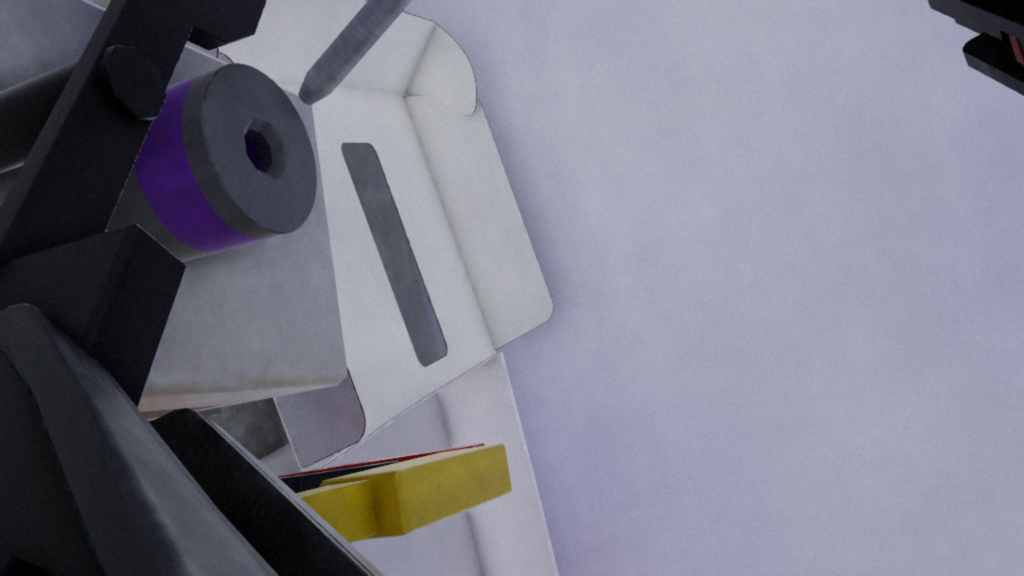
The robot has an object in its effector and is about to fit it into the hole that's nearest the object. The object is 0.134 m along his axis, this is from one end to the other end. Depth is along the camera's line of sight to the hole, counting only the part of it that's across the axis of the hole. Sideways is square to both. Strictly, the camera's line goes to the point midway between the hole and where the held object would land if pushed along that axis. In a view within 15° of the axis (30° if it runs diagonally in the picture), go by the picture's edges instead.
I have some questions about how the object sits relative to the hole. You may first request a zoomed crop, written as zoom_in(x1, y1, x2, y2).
zoom_in(230, 0, 460, 230)
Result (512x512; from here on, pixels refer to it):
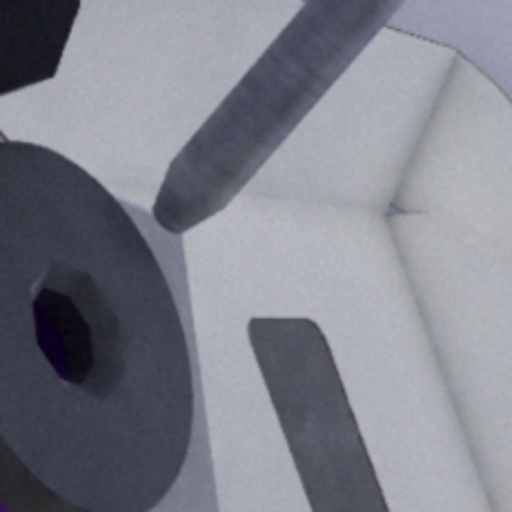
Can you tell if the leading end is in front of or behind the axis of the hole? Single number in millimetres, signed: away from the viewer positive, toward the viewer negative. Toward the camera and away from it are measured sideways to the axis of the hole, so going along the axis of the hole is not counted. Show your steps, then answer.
Leading end at [165, 223], hole at [78, 331]
Gap along the axis ≈ 5.3 mm
Pushed straight in, it lands at [106, 242]
Its miss has a component of 58.0 px away from the viewer
Scale that way ≈ 7.59 px/mm
Offset = 58.0 / 7.59 = 7.6 mm
Answer: 7.6
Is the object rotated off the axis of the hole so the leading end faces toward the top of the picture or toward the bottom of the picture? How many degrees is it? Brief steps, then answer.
Leading end at [165, 223]
10 mm back along its center line: [249, 125]
If it were straight, that would be at [279, 184]
The difference has a component of 66.7 px toward the top of the picture
At about 14.42 px/mm, that's 66.7 / 14.42 = 4.6 mm
Its rear end leans asin(4.6 / 10) = 27° that way, so its leading end points toward the bottom of the picture
Answer: down, 27°
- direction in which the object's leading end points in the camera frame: [-0.69, 0.64, 0.34]
